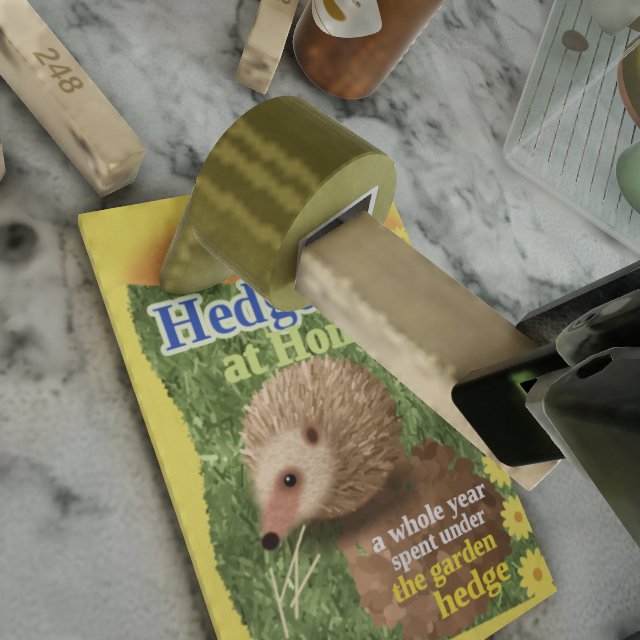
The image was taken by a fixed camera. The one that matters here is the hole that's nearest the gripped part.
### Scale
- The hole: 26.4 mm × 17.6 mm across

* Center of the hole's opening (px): (336, 237)
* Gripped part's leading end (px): (328, 249)
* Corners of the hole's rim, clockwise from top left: (305, 238), (372, 192), (362, 237), (300, 282)
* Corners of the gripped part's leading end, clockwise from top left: (301, 246), (364, 208), (352, 252), (292, 290)
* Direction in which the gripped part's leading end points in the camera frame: [-0.71, -0.61, 0.35]
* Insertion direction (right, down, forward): [-0.72, -0.60, 0.35]
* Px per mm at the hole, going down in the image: 3.6
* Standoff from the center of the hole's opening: 2.4 mm
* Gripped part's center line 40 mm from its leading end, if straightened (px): (446, 339)
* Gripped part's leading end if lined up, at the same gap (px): (342, 242)
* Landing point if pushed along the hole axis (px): (322, 244)

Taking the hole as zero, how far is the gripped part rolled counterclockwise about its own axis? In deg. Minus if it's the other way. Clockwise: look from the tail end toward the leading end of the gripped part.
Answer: -6

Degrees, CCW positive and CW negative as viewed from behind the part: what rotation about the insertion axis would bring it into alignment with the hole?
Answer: 6°

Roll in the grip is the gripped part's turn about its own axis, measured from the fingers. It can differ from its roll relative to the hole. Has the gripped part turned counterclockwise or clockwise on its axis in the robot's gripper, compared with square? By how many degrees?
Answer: Clockwise, 1°

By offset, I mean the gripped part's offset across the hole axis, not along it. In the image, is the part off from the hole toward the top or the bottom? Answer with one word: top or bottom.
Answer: bottom

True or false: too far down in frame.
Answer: True

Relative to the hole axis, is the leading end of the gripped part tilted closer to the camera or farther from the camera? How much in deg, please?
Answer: 0°

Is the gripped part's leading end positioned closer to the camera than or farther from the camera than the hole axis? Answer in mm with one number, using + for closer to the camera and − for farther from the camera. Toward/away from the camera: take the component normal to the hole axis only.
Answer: 4.7

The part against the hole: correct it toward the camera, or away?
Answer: away

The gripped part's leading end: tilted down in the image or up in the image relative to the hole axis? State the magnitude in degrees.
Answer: 0°

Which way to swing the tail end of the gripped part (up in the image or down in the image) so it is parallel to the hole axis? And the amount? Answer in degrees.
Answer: 0°
